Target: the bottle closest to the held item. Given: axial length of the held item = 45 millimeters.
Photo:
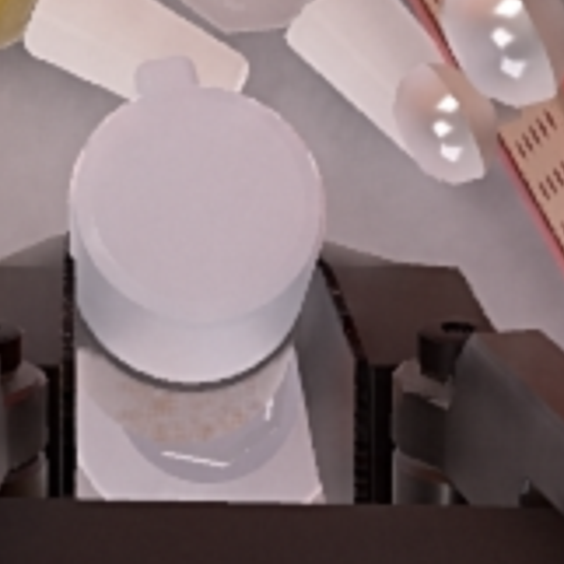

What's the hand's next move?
Tilt the held item's back end 3° left and 11° down in the image, pivoting on its bottom. Shift the held item 3.3 mm right and 3.8 mm down in the image. Then push it straight on.
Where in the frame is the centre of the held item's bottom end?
[178, 331]
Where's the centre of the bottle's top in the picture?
[207, 377]
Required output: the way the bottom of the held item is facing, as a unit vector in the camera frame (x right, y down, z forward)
[0.03, 0.49, 0.87]
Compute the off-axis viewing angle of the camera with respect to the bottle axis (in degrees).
3°
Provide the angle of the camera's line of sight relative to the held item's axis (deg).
16°
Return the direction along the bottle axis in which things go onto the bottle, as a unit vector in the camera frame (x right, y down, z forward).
[0.08, 0.31, 0.95]
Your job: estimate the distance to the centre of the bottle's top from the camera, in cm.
26.1 cm
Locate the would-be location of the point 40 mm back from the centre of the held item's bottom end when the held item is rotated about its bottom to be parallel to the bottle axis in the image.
[175, 297]
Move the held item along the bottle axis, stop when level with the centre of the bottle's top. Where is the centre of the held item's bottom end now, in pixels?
[179, 344]
